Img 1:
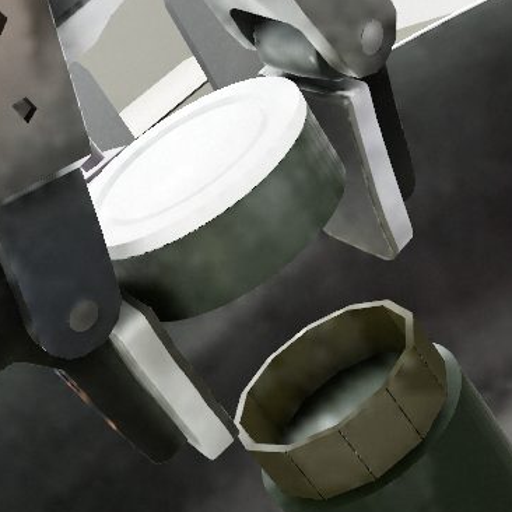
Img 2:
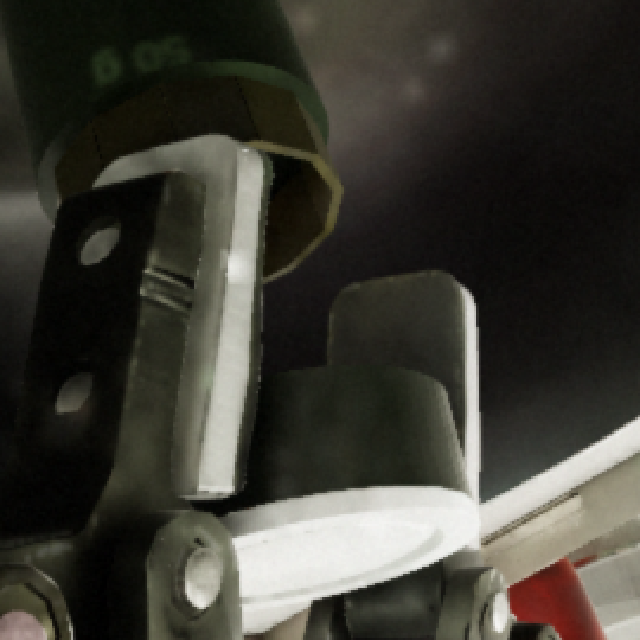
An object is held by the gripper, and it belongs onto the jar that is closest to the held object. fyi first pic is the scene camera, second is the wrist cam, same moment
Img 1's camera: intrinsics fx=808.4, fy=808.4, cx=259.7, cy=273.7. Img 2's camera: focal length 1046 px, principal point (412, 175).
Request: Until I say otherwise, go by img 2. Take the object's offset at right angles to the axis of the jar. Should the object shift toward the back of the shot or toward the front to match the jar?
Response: Toward the front
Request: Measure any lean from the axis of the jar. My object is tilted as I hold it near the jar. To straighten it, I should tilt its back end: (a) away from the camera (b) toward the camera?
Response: b
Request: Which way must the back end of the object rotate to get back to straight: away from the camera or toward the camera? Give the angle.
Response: Toward the camera, 3°
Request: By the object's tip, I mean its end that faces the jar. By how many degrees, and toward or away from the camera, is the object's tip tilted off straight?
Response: 3 degrees, toward the camera.
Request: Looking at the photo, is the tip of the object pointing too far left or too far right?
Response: It's pointing too far right.
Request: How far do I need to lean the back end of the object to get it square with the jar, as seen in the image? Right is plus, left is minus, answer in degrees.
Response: 7°
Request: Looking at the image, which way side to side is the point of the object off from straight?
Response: Right
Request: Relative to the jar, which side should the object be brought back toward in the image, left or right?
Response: Left
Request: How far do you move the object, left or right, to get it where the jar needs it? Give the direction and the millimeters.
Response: 1 mm left
